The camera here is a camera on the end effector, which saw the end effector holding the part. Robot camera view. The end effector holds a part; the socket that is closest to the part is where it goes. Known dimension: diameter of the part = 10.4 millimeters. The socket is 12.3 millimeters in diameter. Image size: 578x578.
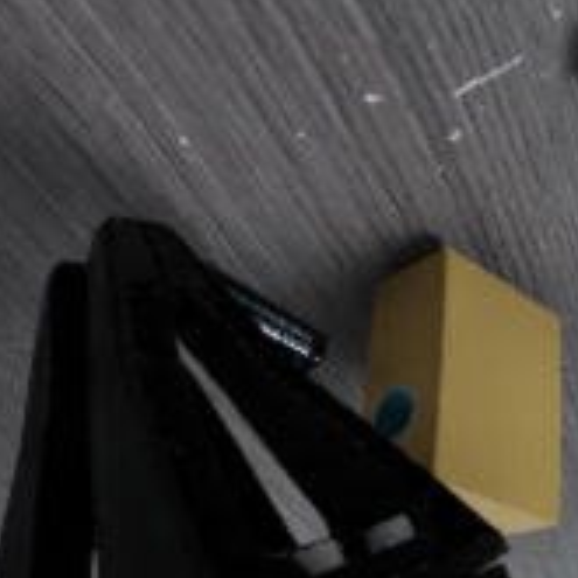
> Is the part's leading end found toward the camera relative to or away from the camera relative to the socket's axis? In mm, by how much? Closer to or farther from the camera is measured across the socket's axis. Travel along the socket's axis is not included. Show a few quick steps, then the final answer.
Leading end at x=312, y=352, socket at x=393, y=414
Gap along the axis ≈ 26.7 mm
Pushed straight in, it lands at x=404, y=395
Its miss has a component of 1.9 px toward the camera
Scale that way ≈ 2.74 px/mm
Offset = 1.9 / 2.74 = 0.7 mm
So: 0.7 mm toward

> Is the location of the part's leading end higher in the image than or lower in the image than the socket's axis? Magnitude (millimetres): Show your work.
Leading end at x=312, y=352, socket at x=393, y=414
Gap along the axis ≈ 26.7 mm
Pushed straight in, it lands at x=404, y=395
Its miss has a component of 22.4 px up in the image
Scale that way ≈ 4.51 px/mm
Offset = 22.4 / 4.51 = 5.0 mm
So: 5.0 mm higher

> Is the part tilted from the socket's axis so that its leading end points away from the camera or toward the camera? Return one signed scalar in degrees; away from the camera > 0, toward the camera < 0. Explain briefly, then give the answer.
Leading end at x=312, y=352
10 mm back along its center line: x=277, y=332
If it were straight, that would be at x=273, y=334
The difference has a component of 2.3 px toward the camera
At about 2.35 px/mm, that's 2.3 / 2.35 = 1.0 mm
Its tail end leans asin(1.0 / 10) = 6° that way, so its leading end points away from the camera
So: 6
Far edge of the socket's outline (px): x=378, y=407
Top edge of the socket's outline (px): x=404, y=389
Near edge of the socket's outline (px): x=409, y=422
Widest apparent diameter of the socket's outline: 55 px
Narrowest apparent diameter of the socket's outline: 33 px
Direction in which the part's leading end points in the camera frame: [0.80, 0.45, 0.40]
